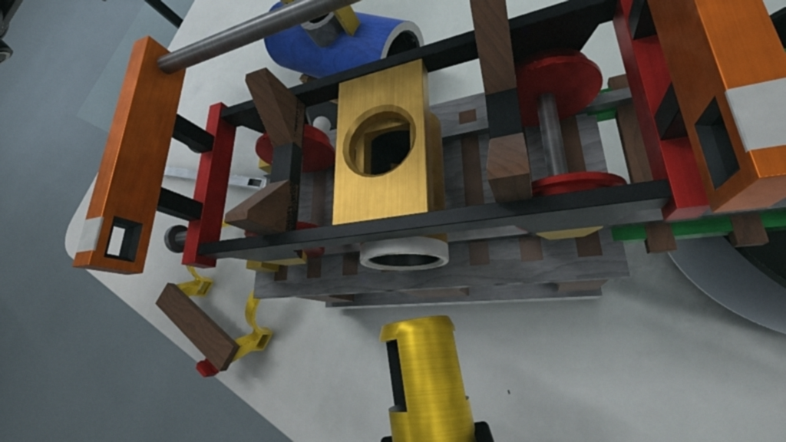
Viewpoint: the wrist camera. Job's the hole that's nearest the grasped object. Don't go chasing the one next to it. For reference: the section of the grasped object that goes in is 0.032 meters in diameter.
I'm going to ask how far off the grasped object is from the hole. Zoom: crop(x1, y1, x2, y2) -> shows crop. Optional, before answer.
crop(260, 182, 520, 442)
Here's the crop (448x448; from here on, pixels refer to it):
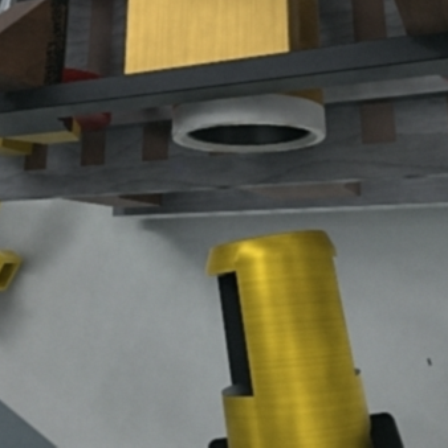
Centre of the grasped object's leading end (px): [267, 239]
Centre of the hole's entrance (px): [248, 137]
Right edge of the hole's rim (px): [314, 136]
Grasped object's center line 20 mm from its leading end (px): [281, 326]
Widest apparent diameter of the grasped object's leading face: 120 px
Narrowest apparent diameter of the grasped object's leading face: 9 px
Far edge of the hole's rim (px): [249, 148]
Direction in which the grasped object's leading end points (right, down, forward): [-0.15, -0.93, 0.34]
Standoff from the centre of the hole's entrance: 26.6 mm
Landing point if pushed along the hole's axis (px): [264, 133]

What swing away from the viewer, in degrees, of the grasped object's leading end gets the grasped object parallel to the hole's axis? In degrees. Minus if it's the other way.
-3

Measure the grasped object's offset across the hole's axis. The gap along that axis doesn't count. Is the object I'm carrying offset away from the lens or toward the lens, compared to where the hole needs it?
It's offset toward the lens.

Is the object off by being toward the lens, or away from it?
Toward the lens, 5.4 mm.

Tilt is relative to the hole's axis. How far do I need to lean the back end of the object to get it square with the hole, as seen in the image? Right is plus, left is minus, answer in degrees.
-8°
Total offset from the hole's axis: 6.9 mm
